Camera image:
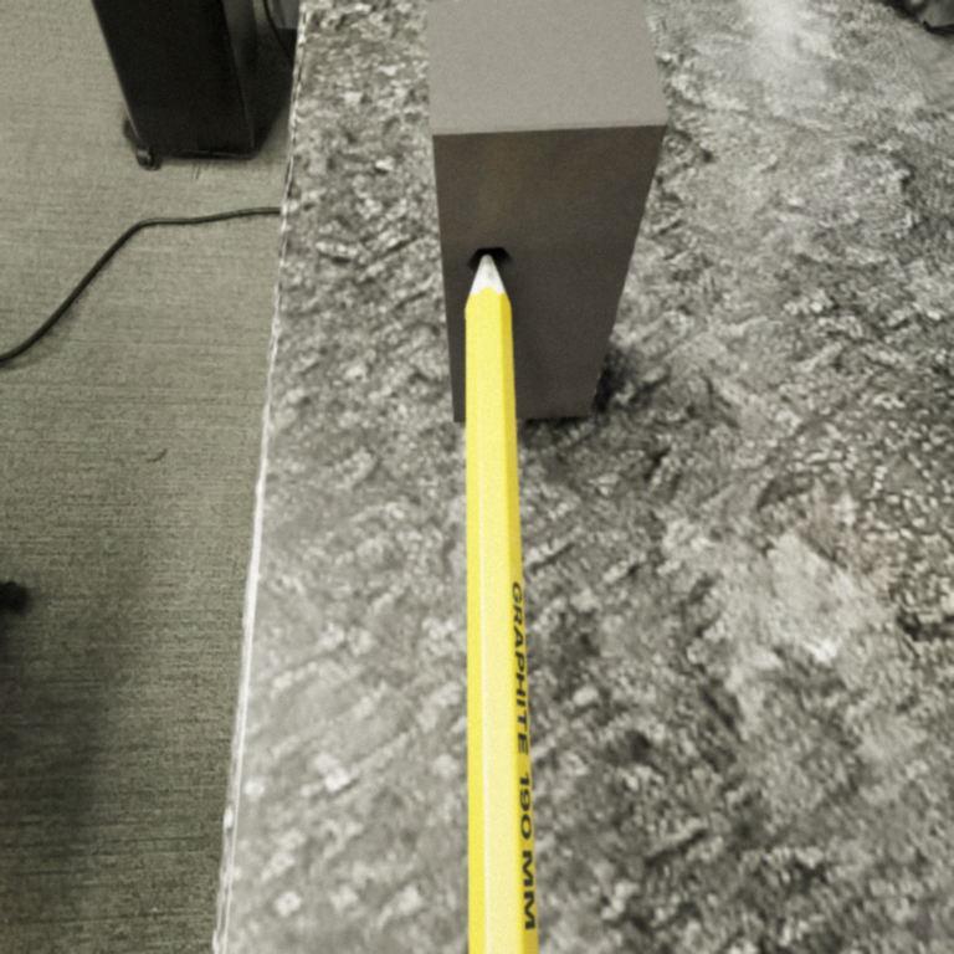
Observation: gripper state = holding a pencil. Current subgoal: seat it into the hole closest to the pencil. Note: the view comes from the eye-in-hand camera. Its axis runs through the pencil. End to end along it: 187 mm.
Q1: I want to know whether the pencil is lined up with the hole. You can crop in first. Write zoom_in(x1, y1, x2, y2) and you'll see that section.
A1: zoom_in(400, 200, 620, 420)
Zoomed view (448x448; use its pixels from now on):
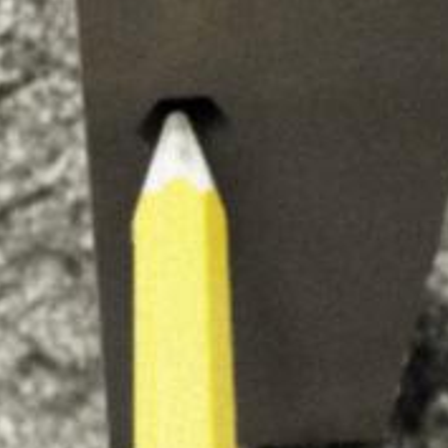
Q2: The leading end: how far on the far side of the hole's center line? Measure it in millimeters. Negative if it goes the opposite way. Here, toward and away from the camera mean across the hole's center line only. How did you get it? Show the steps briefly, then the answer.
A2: Leading end at (177, 116), hole at (184, 127)
Gap along the axis ≈ 1.2 mm
Pushed straight in, it lands at (176, 106)
Its miss has a component of 22.1 px towards the camera
Scale that way ≈ 7.88 px/mm
Offset = 22.1 / 7.88 = 2.8 mm
Final answer: -2.8
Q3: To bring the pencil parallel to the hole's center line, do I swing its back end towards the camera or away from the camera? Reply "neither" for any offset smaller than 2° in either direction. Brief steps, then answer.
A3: If it were straight, the pencil would be seen about 48° from end-on
It's seen about 45° from end-on
Its back end leans 48 - 45 = 3° towards the camera, so its leading end points away from the camera
Final answer: away
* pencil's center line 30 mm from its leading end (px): (184, 405)
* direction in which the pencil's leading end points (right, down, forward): [-0.01, -0.88, 0.47]
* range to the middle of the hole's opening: 13.7 cm
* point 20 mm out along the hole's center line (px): (199, 316)
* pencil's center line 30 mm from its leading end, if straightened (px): (199, 416)
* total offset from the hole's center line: 2.9 mm
